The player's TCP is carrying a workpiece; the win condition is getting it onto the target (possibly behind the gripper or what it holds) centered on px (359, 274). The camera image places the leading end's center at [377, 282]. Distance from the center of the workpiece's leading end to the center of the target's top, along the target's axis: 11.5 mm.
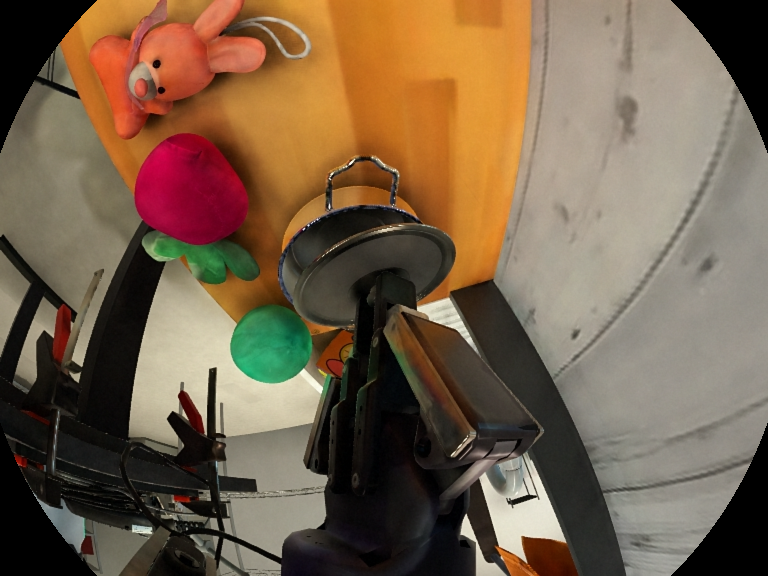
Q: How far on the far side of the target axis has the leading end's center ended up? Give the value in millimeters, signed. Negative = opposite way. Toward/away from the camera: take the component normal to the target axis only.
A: -1
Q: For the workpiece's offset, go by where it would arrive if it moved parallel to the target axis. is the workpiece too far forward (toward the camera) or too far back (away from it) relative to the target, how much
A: too far forward, 1 mm
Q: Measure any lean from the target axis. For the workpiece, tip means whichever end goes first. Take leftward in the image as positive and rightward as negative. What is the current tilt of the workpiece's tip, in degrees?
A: 4.0°
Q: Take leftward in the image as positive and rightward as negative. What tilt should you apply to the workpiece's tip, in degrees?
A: -4.0°
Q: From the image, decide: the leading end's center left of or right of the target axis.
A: Right
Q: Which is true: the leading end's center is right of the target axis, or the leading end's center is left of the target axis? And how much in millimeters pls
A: Right, 8 mm
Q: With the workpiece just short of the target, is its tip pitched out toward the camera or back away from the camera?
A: Out toward the camera
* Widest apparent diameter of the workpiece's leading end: 170 px
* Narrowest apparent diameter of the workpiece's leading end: 87 px
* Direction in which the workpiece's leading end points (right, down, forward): [-0.33, -0.82, 0.46]
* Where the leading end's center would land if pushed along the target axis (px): [372, 268]
